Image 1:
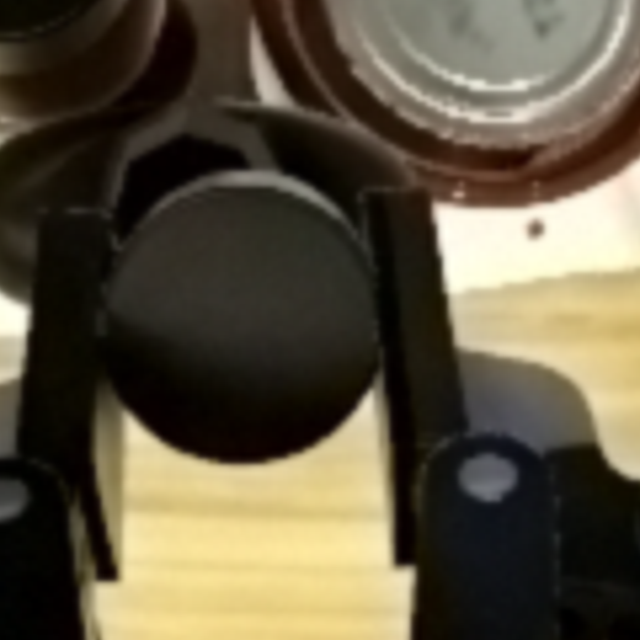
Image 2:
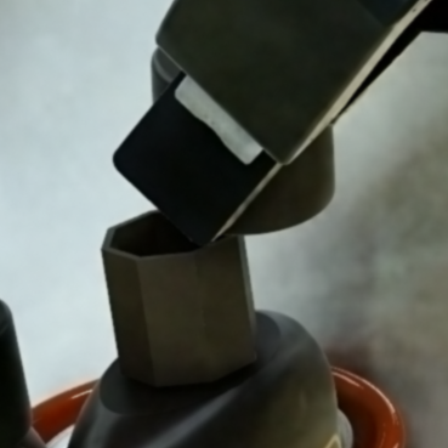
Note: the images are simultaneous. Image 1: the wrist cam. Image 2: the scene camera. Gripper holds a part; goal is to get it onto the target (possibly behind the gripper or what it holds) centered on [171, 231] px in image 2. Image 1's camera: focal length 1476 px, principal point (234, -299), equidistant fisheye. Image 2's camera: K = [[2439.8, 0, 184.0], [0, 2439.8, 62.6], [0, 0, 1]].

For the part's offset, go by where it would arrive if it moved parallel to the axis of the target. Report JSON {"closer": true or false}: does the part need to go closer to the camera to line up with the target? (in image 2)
{"closer": false}
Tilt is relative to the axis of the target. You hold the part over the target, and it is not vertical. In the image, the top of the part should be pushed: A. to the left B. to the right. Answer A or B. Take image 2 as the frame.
A
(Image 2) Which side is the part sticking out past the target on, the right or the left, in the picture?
right
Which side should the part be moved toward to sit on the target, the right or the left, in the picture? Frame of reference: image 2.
left
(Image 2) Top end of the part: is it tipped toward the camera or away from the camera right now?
toward
